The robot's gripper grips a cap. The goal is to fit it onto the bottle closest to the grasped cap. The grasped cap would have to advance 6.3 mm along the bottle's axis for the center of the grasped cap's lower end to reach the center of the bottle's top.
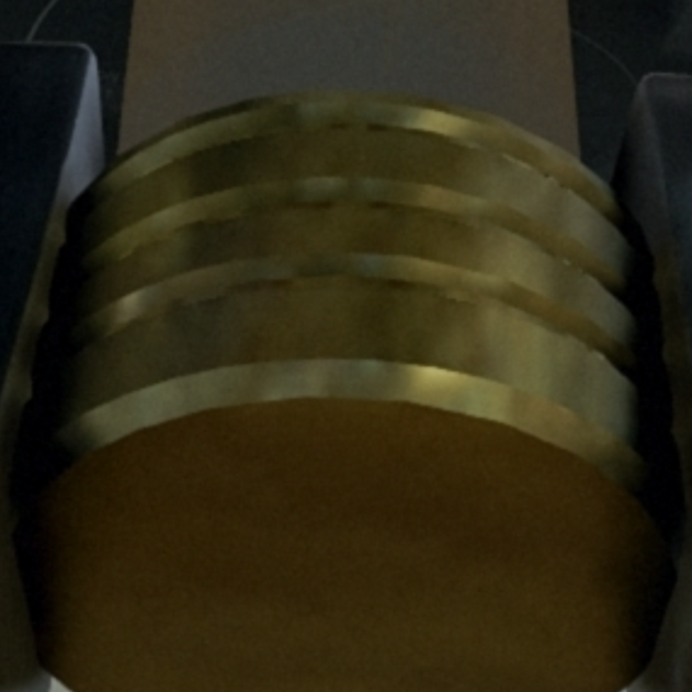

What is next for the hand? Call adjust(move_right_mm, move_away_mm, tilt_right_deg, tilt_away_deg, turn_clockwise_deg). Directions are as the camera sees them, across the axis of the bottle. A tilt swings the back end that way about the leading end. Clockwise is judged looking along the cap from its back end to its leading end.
adjust(-0.3, 0.5, 1, 13, 0)
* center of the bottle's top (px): (348, 218)
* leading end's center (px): (353, 318)
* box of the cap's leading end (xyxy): [43, 88, 660, 498]
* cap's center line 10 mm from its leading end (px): (346, 482)
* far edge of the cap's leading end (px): (349, 499)
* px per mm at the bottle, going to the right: 18.9
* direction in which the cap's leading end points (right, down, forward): [0.00, -0.68, 0.74]
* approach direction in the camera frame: [-0.02, -0.82, 0.57]
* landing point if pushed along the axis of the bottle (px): (354, 213)
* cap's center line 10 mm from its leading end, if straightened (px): (351, 506)
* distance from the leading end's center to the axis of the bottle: 0.001 m
